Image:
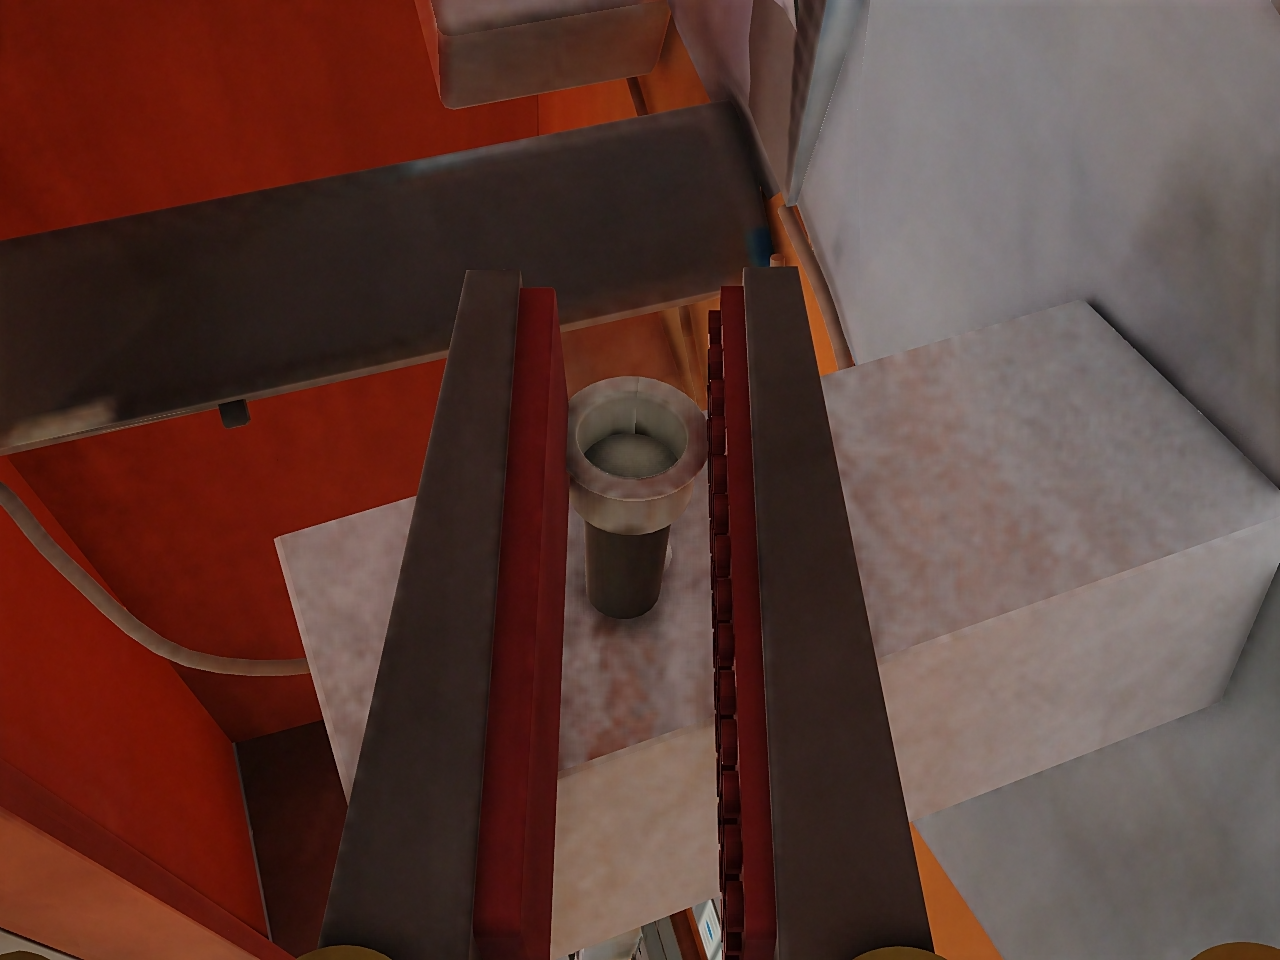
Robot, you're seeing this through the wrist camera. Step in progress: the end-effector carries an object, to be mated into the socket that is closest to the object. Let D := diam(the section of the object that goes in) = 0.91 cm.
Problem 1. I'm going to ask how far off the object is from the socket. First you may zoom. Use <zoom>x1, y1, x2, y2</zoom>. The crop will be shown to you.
<zoom>300, 260, 770, 730</zoom>
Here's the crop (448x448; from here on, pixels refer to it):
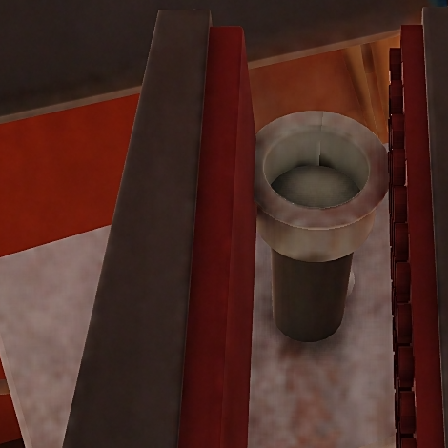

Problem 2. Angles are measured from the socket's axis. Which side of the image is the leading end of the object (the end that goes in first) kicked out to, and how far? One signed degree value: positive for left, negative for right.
4°

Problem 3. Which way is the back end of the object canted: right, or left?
It's canted right.
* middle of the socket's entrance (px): [312, 280]
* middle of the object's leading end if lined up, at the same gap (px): [311, 271]

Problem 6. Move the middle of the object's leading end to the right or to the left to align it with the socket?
right

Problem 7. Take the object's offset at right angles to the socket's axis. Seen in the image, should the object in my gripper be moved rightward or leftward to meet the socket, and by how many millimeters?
Rightward, 1 mm
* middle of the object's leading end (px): [307, 315]
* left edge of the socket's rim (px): [269, 283]
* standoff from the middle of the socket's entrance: 2 mm

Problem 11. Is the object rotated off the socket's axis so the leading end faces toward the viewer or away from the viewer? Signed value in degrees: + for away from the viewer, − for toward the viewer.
7

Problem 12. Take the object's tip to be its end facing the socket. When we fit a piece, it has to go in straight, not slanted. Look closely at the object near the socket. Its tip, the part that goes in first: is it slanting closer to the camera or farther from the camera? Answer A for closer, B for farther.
B
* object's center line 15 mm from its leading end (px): [312, 238]

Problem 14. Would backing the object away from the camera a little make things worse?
No
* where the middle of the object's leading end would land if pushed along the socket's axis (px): [308, 324]
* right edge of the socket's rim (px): [354, 277]
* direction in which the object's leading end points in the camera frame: [-0.04, 0.61, 0.79]
